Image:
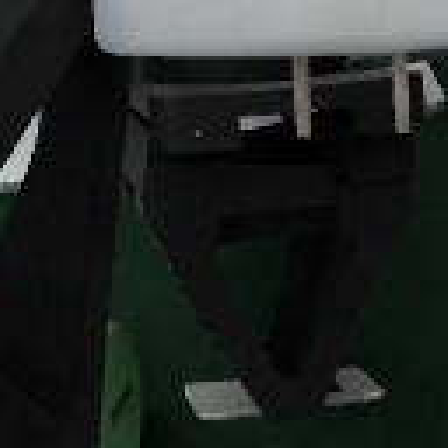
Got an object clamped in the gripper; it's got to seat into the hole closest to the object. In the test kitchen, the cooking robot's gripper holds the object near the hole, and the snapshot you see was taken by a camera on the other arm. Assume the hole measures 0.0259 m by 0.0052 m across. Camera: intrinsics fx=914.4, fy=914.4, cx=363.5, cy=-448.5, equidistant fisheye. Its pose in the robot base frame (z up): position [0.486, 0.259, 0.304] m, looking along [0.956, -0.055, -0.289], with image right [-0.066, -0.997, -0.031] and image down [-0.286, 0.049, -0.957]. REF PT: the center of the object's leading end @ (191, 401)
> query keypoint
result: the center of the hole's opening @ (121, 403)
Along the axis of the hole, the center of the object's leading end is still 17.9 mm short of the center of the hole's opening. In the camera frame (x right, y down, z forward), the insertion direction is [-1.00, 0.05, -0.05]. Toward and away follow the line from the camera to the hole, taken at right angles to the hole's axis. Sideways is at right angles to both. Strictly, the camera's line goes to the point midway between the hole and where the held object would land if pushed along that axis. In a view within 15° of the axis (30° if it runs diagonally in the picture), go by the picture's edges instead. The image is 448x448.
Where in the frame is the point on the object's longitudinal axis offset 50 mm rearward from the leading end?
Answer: (368, 380)
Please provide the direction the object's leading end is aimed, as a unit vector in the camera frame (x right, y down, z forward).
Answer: [-0.94, -0.13, -0.33]
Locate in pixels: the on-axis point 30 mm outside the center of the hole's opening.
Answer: (234, 408)
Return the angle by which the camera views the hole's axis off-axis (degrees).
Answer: 77°
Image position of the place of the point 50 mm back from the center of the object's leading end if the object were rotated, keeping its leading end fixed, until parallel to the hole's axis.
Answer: (379, 398)
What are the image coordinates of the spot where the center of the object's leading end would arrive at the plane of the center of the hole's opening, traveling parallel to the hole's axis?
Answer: (125, 398)
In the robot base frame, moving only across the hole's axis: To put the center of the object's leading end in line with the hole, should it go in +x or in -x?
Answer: -x
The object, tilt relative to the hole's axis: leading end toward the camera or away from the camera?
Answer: toward
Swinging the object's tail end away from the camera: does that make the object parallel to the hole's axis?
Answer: no
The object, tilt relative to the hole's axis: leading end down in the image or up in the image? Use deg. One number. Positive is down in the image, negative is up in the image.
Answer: 7
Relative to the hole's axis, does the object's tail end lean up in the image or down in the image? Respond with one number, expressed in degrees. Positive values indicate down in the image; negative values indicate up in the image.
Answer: -7
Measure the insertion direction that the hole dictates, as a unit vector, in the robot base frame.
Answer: [0.00, 1.00, 0.00]
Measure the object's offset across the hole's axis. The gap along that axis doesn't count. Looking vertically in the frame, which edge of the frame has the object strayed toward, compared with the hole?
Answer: The top edge
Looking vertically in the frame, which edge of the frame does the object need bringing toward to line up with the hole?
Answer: The bottom edge
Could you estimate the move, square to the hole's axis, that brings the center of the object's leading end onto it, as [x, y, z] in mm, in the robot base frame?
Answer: [-3.1, 0.0, 3.3]
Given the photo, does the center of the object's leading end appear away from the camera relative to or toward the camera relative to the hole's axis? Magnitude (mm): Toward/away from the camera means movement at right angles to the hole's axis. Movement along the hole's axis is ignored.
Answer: Hard to tell from this view: probably between 7.0 mm toward and 10.0 mm away. A closer look or another angle would help.
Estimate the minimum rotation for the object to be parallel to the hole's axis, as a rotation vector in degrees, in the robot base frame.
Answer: [-14, 0, -12]
